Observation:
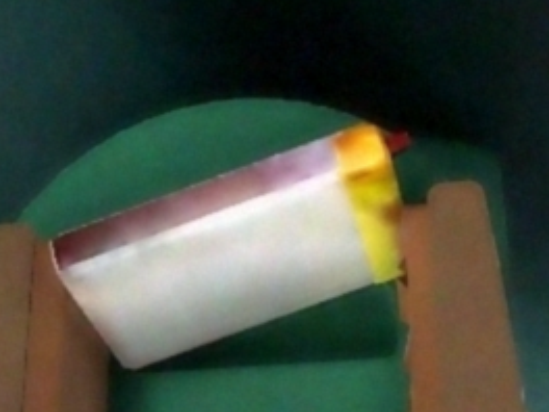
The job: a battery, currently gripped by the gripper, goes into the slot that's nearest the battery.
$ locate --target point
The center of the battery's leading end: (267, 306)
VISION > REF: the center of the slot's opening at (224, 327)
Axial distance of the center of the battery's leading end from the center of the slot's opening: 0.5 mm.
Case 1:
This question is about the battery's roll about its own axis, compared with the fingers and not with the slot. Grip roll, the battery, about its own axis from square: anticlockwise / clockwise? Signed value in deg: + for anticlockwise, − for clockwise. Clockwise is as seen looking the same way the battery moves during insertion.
+17.1
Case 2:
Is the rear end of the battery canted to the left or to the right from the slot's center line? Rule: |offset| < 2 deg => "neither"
neither
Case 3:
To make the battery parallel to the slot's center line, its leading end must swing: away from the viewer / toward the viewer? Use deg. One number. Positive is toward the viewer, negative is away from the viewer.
-0.6
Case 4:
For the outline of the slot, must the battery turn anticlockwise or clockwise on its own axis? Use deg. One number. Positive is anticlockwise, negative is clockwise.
-16.5
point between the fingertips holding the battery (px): (242, 248)
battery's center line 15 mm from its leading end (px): (229, 224)
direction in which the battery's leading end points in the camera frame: [0.26, 0.59, 0.76]
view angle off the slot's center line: 27.9 deg
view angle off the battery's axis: 28.5 deg
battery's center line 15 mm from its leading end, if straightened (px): (233, 224)
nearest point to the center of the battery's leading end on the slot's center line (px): (222, 325)
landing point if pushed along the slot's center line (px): (268, 309)
